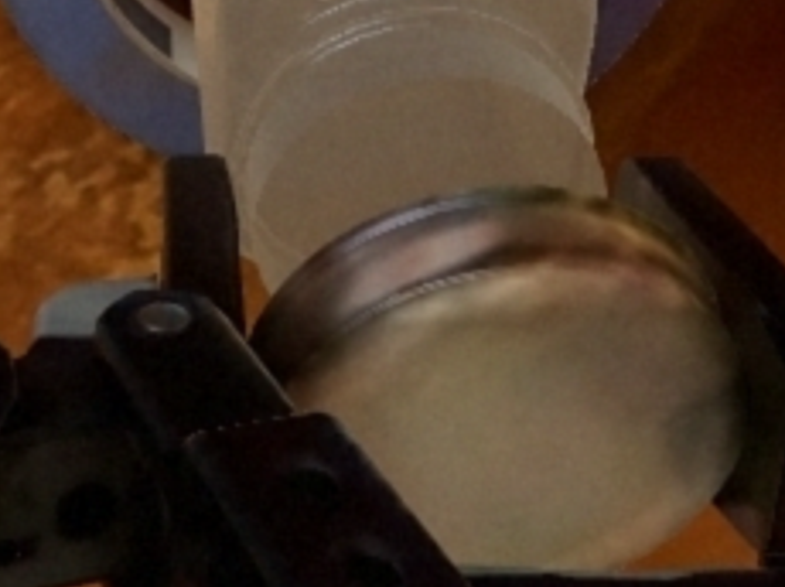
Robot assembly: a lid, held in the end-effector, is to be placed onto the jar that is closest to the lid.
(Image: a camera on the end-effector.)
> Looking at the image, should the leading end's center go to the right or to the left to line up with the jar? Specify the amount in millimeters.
0.5 mm left
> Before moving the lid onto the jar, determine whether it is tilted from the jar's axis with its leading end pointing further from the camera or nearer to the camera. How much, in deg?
4° nearer
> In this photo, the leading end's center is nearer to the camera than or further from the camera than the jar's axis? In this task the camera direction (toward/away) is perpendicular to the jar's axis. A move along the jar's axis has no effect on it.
Further
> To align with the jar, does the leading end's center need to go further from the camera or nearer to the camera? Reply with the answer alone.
Nearer
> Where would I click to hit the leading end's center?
(475, 368)
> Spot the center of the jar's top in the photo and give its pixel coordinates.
(429, 229)
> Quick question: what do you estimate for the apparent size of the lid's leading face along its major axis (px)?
484
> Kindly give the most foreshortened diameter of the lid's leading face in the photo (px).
334
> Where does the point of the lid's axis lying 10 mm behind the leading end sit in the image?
(500, 448)
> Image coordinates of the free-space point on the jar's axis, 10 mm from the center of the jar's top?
(446, 290)
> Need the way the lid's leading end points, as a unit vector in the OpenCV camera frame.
[-0.01, -0.56, 0.83]
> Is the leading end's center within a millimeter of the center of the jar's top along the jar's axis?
No
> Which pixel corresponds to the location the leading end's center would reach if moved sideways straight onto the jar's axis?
(457, 327)
